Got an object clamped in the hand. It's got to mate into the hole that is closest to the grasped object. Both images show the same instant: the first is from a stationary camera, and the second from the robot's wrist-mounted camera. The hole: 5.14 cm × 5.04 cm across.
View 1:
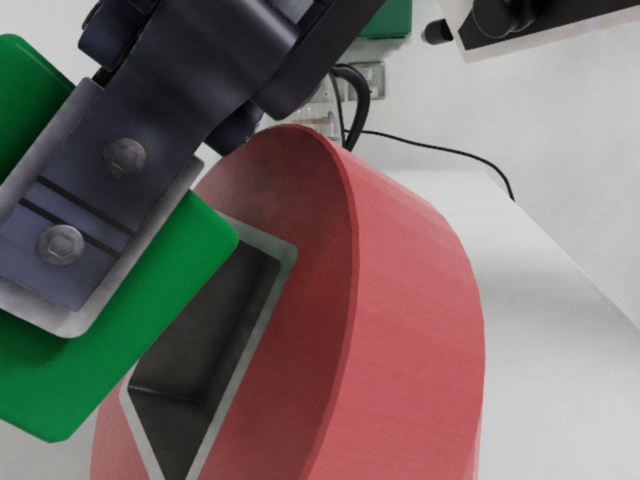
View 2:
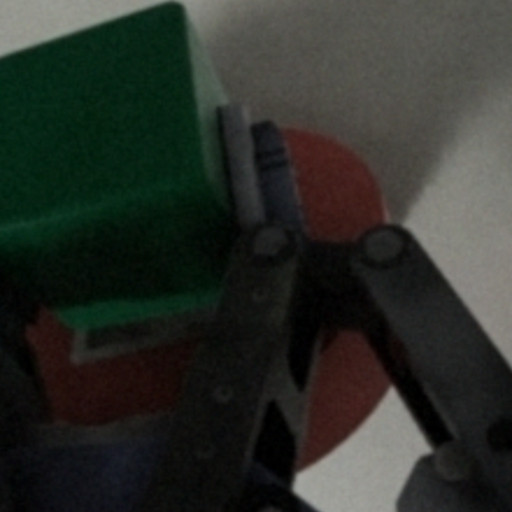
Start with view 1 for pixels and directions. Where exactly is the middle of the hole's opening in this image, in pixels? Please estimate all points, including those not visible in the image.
x=191, y=335
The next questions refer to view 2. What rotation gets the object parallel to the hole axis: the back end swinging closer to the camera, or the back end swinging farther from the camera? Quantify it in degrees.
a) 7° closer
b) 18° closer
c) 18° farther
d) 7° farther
c
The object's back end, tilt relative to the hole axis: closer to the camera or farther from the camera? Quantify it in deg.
18° closer
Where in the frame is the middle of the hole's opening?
x=177, y=257
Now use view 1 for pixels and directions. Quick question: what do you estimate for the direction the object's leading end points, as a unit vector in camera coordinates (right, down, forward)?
[0.63, 0.63, 0.45]
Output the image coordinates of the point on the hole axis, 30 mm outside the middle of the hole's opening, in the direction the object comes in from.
x=60, y=298
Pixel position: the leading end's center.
x=140, y=303
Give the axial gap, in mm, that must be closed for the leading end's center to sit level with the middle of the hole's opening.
14 mm
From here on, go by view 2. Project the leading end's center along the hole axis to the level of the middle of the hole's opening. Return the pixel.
x=184, y=263
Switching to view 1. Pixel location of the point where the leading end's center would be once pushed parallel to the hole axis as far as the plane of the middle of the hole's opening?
x=194, y=320
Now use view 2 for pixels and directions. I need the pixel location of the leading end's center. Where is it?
x=162, y=228
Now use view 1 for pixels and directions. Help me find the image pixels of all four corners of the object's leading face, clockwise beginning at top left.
x=191, y=207, x=247, y=240, x=59, y=455, x=61, y=350
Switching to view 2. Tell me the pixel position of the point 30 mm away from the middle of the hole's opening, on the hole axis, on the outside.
x=128, y=177
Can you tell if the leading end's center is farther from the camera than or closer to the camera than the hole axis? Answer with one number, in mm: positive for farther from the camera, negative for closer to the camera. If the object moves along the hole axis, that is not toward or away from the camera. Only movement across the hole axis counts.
-4
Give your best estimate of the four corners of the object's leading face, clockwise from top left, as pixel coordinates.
x=76, y=174, x=241, y=128, x=270, y=293, x=73, y=333
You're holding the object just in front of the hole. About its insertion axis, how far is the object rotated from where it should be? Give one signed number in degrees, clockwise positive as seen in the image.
+2°
